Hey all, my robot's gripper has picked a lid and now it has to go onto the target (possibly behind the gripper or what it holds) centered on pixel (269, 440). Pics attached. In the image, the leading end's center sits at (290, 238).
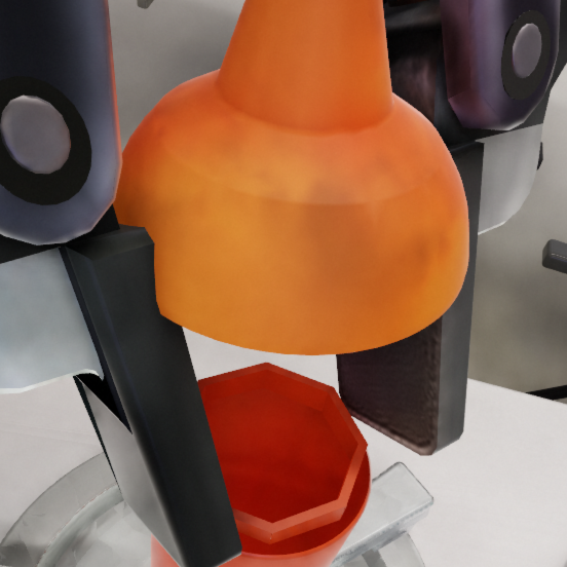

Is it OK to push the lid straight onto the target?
No. Tilt the lid's top 5° right and 5° toward the camera, pivoting on its leading end. Shift the lid 2.6 mm toward the camera. Then slide it straight on.
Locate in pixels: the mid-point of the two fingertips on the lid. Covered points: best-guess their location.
(297, 472)
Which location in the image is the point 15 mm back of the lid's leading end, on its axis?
(303, 64)
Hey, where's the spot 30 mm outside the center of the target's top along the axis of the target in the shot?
(301, 276)
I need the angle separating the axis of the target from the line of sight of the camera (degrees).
34°
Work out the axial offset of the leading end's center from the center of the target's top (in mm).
32.1 mm
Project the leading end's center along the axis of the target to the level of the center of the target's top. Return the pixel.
(260, 423)
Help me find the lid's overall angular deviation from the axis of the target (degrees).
7°
